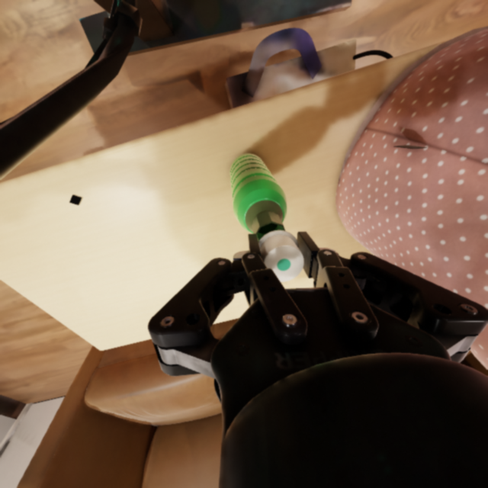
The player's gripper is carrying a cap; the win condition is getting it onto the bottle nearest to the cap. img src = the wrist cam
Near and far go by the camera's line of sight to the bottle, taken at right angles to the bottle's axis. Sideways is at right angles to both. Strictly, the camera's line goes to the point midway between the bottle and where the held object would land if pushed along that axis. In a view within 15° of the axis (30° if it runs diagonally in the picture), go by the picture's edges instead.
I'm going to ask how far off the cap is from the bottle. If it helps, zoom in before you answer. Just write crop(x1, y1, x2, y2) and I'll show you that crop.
crop(220, 210, 320, 310)
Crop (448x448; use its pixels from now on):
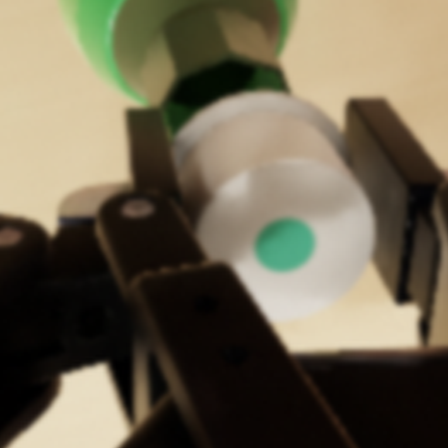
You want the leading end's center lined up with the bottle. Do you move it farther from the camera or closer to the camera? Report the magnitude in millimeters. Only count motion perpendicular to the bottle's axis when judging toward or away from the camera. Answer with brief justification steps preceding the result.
Leading end at (254, 181), bottle at (225, 117)
Gap along the axis ≈ 19.2 mm
Pushed straight on, it lands at (232, 125)
Its miss has a component of 9.8 px farther from the camera
Scale that way ≈ 4.05 px/mm
Offset = 9.8 / 4.05 = 2.4 mm
Answer: 2.4 mm closer
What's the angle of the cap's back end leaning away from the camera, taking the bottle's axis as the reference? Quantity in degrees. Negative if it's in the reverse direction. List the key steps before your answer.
Leading end at (254, 181)
20 mm back along its center line: (280, 235)
If it were straight, that would be at (281, 253)
The difference has a component of 16.2 px closer to the camera
At about 4.43 px/mm, that's 16.2 / 4.43 = 3.7 mm
Its back end leans asin(3.7 / 20) = 11° that way, so its leading end points farther from the camera
Answer: -11
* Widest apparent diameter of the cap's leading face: 197 px
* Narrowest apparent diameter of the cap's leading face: 172 px
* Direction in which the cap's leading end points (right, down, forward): [-0.07, -0.41, 0.91]
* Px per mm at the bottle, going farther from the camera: 4.1
